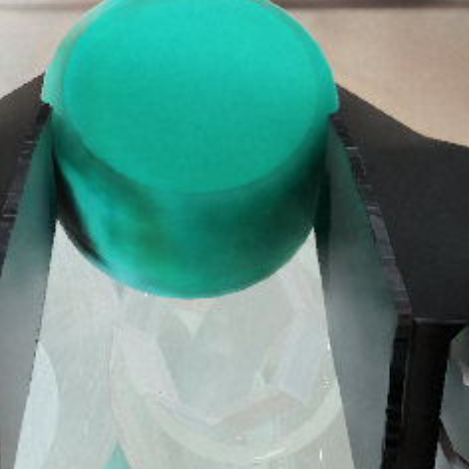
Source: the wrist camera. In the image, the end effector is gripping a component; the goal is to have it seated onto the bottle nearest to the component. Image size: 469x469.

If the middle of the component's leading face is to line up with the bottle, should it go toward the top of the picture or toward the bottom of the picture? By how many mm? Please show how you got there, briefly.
Leading end at [184, 174], bottle at [206, 317]
Gap along the axis ≈ 20.1 mm
Pushed straight on, it lands at [230, 220]
Its miss has a component of 95.1 px toward the top of the picture
Scale that way ≈ 7.89 px/mm
Offset = 95.1 / 7.89 = 12.1 mm
Final answer: Down, 12.1 mm

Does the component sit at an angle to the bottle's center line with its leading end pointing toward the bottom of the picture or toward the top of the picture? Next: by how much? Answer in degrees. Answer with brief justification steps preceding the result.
Leading end at [184, 174]
10 mm back along its center line: [187, 125]
If it were straight, that would be at [157, 147]
The difference has a component of 21.0 px toward the top of the picture
At about 8.9 px/mm, that's 21.0 / 8.9 = 2.4 mm
Its tail end leans asin(2.4 / 10) = 14° that way, so its leading end points toward the bottom of the picture
Final answer: Down, 14 degrees

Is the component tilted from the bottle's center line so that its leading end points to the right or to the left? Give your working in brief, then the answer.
Leading end at [184, 174]
10 mm back along its center line: [187, 125]
If it were straight, that would be at [157, 147]
The difference has a component of 28.9 px to the right
At about 9.04 px/mm, that's 28.9 / 9.04 = 3.2 mm
Its tail end leans asin(3.2 / 10) = 19° that way, so its leading end points to the left
Final answer: Left
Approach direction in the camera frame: [0.36, 0.41, 0.84]
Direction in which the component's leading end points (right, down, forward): [0.03, 0.64, 0.77]
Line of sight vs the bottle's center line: 19 degrees
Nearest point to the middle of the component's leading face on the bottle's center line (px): [155, 284]
